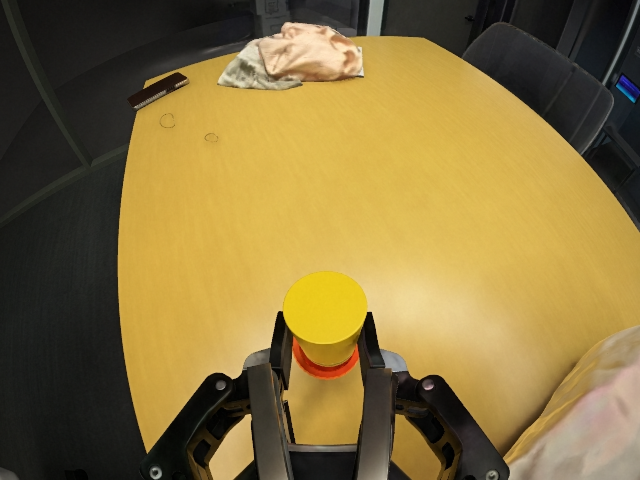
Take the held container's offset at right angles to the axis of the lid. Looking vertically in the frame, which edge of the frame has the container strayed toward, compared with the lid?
The bottom edge
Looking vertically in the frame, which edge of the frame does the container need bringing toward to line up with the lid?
The top edge
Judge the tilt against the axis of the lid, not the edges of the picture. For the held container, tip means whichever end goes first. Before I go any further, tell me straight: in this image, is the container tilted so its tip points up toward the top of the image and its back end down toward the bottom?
No
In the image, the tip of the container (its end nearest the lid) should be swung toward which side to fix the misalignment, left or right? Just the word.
left
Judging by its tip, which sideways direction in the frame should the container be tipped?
Left
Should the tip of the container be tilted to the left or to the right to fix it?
The tip should be tilted to the left.
